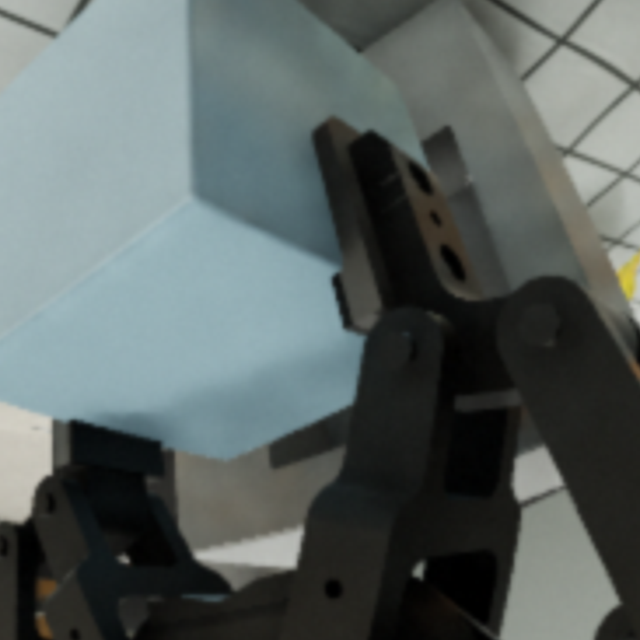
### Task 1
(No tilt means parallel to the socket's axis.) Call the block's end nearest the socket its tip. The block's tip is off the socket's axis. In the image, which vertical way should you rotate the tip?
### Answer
Down

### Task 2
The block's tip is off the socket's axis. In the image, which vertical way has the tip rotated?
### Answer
Up

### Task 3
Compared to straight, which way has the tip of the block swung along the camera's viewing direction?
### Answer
Toward the camera

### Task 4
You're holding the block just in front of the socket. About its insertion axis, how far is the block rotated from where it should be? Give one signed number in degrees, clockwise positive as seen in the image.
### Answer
-2°

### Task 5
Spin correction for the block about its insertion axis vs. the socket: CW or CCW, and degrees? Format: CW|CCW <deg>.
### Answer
CW 2
